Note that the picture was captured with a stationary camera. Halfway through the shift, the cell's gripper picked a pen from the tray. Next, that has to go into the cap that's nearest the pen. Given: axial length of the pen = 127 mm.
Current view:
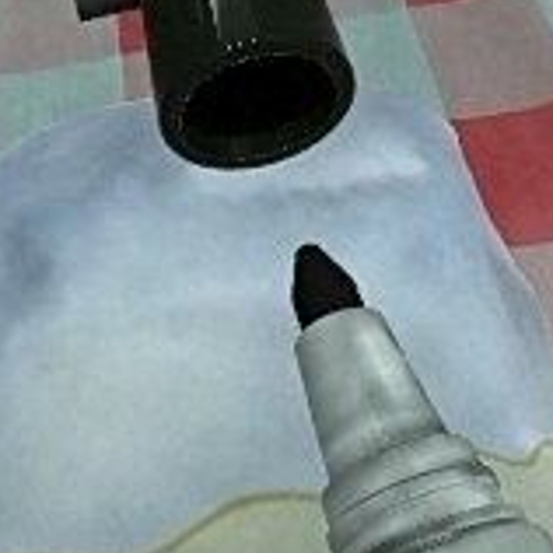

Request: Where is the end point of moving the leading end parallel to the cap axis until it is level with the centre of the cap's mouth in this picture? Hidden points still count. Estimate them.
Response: (271, 131)
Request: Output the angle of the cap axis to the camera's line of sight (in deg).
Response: 53°
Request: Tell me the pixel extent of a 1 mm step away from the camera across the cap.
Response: 7.5
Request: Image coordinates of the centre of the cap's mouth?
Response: (259, 110)
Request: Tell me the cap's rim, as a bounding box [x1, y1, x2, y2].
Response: [182, 55, 335, 158]
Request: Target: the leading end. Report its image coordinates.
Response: (306, 248)
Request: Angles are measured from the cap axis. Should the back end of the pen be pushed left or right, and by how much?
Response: Left, 3°
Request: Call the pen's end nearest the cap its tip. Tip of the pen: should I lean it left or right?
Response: Right.
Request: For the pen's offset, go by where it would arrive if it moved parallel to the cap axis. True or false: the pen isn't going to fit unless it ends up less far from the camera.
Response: True
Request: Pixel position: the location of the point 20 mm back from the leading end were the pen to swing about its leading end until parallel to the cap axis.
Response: (387, 490)
